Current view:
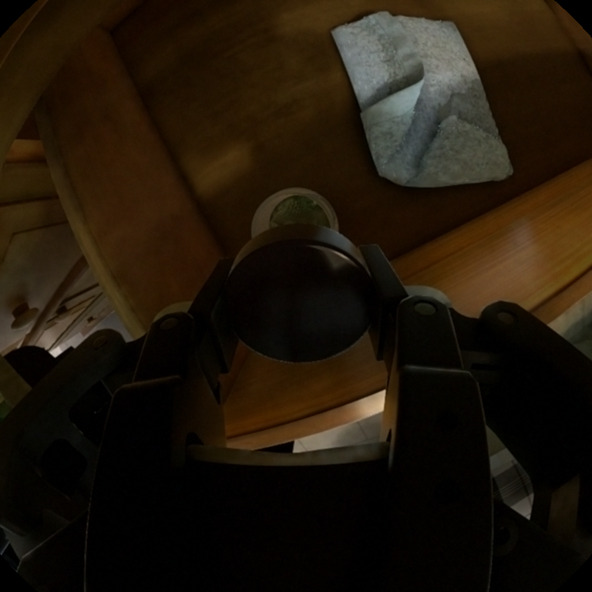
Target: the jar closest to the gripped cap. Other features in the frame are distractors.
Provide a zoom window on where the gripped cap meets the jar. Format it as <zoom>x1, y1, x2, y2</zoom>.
<zoom>130, 120, 430, 420</zoom>
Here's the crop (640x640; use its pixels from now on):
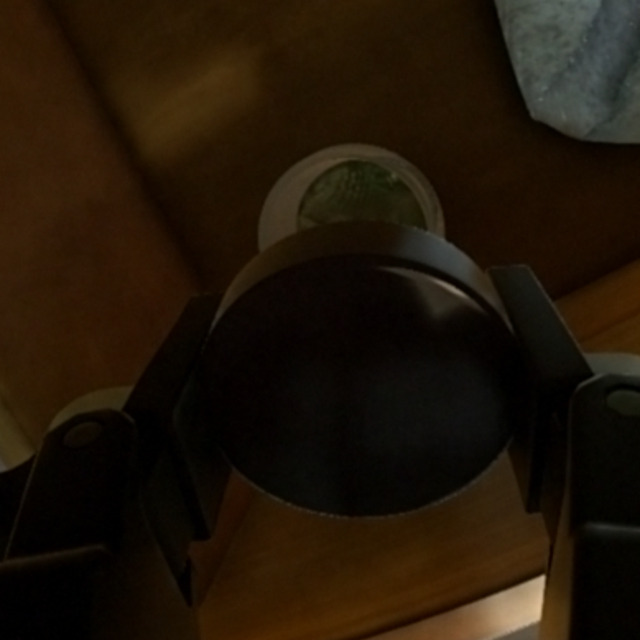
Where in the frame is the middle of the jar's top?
(346, 239)
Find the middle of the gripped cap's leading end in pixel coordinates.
(361, 360)
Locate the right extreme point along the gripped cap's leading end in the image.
(508, 358)
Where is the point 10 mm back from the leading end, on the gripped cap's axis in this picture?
(361, 402)
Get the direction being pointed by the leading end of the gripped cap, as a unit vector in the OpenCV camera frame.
[0.02, -0.58, 0.81]
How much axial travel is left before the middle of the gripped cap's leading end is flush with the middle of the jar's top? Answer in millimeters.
Can't tell exactly when looking along the axis: roughly 34 to 47 mm. A look from the side would settle it.
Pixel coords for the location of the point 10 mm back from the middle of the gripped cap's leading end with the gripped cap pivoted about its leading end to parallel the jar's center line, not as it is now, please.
(354, 383)
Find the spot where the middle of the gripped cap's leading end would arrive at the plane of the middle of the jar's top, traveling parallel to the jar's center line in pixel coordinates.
(379, 302)
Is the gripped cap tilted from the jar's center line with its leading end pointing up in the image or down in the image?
Up
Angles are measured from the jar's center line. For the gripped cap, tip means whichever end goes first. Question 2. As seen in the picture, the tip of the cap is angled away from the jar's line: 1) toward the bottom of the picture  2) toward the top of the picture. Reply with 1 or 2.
2
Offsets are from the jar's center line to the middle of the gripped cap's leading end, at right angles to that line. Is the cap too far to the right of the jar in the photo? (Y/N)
Y
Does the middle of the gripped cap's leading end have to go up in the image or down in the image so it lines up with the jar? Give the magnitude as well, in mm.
13.4 mm up
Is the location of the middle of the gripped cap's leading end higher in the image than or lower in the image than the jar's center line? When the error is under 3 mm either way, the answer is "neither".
Lower
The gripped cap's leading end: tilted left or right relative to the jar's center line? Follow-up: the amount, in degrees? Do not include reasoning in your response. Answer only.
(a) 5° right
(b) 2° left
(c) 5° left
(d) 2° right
c
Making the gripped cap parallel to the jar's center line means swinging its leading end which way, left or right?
Right
